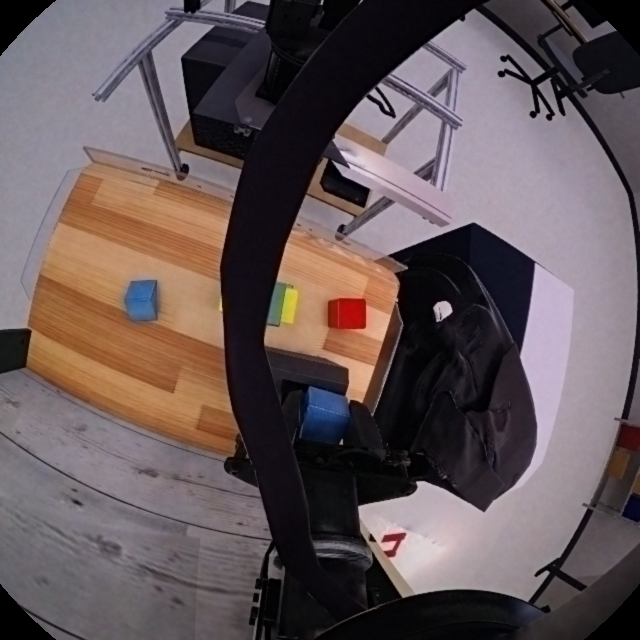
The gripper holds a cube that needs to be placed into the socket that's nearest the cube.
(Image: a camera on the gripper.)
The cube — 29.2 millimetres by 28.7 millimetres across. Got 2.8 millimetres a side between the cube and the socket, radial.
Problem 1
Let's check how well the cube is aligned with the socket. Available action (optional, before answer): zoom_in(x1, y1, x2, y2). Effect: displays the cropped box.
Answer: zoom_in(260, 310, 410, 460)
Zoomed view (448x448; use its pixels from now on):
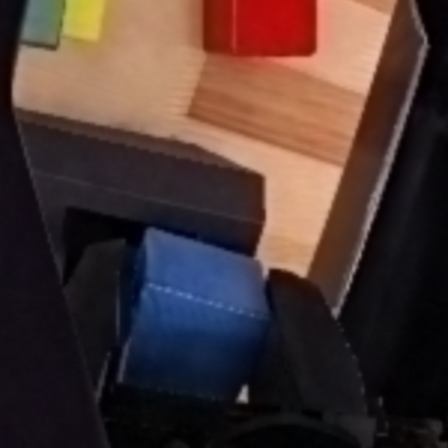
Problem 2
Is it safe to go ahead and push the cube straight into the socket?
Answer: No. Tilt the cube's back end 4° left and 9° away from the camera, pivoting on its leading end. Twist it 8° counterclockwise, as seen from its back end. Move the cube 16 mm left and 6 mm away from the camera. Then slide it straight in.
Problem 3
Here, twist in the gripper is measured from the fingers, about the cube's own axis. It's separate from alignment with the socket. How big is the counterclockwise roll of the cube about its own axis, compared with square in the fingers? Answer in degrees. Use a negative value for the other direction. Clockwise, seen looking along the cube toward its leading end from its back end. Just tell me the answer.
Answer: -9
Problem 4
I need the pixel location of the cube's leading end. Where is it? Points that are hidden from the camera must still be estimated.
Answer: (185, 292)
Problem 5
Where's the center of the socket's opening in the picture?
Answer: (122, 275)
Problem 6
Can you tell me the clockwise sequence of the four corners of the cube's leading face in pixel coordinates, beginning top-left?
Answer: (148, 224), (262, 259), (221, 355), (111, 323)
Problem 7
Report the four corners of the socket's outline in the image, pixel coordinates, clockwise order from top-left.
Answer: (66, 204), (202, 235), (175, 339), (49, 310)
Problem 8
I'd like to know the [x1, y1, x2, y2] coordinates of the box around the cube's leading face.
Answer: [111, 224, 262, 355]
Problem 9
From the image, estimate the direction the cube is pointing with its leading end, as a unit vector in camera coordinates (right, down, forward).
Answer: [-0.01, -0.16, 0.99]
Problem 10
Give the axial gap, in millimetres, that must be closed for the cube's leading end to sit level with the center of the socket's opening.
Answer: 10 mm
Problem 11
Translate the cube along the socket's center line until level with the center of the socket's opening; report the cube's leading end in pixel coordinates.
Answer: (189, 269)
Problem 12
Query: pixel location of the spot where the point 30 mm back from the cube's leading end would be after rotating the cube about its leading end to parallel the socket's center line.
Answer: (174, 371)
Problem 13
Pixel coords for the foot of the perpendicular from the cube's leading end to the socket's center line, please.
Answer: (116, 298)
